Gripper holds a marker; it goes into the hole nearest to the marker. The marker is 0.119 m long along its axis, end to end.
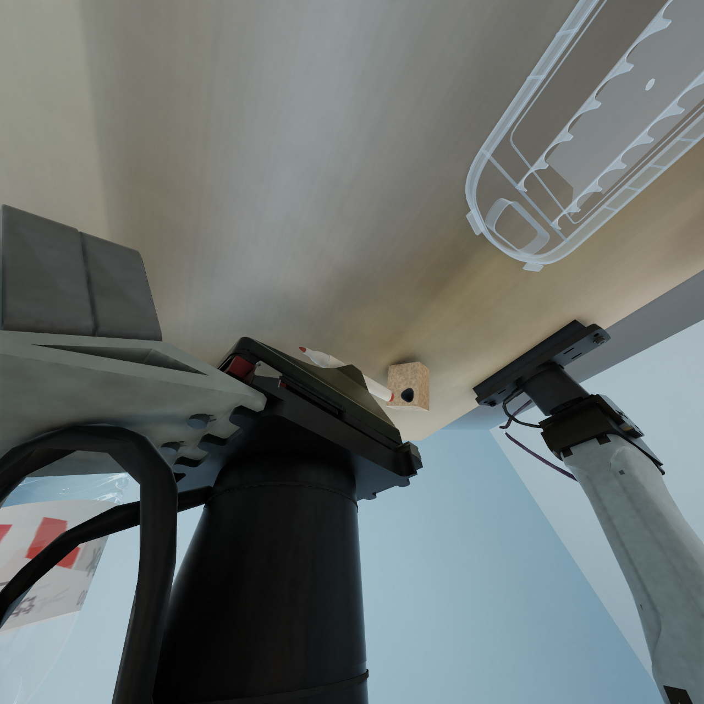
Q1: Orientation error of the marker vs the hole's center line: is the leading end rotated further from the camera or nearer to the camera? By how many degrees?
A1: Nearer, 4°
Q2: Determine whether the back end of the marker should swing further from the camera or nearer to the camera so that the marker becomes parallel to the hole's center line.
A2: Nearer
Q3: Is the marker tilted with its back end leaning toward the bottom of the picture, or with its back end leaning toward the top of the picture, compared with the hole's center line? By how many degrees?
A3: Up, 4°
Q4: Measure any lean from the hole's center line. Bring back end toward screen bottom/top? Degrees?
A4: Toward screen bottom, 4°
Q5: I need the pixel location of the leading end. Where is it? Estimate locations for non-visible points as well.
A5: (390, 397)
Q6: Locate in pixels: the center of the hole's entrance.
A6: (407, 395)
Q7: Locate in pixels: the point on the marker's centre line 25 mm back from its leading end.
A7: (376, 389)
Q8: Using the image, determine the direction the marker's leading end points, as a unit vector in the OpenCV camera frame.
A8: [0.67, 0.44, 0.59]
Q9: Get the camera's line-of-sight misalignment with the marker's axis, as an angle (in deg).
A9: 39°
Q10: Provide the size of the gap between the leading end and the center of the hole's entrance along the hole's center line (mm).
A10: 30.3 mm
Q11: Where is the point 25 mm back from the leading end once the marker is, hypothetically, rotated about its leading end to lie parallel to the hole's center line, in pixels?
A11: (376, 391)
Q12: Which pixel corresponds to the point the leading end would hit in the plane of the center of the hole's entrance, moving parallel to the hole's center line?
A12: (404, 403)
